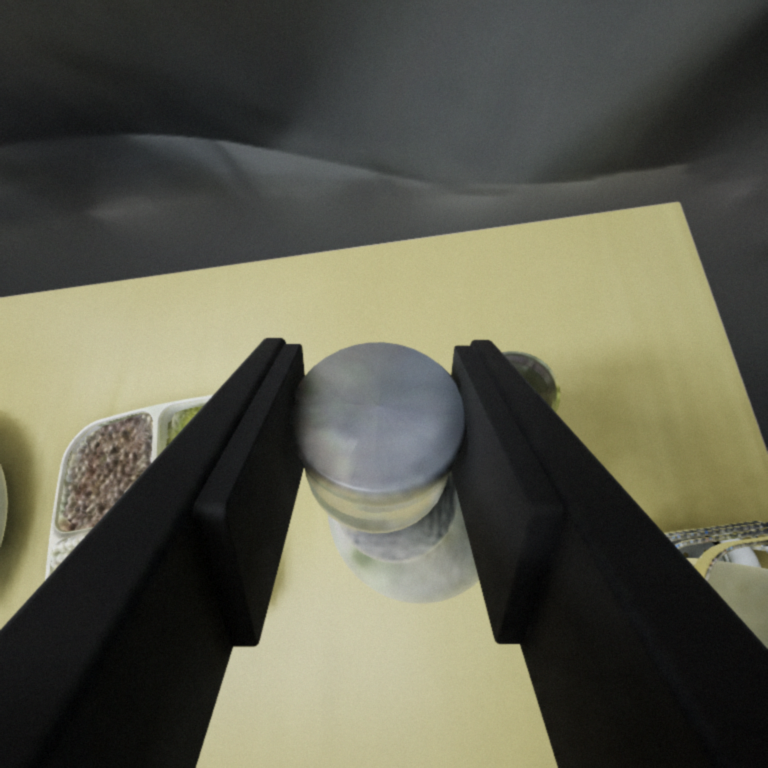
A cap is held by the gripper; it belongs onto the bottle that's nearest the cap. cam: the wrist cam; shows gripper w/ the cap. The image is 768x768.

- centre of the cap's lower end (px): (377, 462)
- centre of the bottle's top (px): (393, 494)
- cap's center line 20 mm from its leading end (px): (378, 413)
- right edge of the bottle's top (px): (457, 493)
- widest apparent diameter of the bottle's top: 131 px
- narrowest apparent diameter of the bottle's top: 123 px
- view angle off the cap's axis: 23°
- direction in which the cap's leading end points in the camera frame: [-0.02, 0.57, 0.82]
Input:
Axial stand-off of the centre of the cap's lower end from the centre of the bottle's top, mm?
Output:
Hard to tell from nearly end-on: probably 0 to 11 mm. A side view would settle it.
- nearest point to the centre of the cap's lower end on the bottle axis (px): (389, 493)
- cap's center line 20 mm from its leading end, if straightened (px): (355, 446)
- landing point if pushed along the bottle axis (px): (382, 465)
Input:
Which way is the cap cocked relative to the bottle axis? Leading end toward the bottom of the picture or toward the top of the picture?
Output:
down
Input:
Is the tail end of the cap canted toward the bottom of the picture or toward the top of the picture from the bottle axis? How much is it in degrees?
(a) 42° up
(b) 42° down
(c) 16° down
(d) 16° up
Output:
d
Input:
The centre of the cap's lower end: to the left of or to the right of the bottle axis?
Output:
left
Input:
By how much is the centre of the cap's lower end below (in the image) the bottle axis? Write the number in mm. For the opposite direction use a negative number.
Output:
-6.2
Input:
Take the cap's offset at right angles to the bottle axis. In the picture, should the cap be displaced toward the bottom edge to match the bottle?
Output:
Yes
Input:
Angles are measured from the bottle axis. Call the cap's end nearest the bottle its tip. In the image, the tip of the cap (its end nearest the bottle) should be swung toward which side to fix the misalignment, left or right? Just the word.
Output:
right
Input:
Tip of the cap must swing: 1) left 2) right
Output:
2
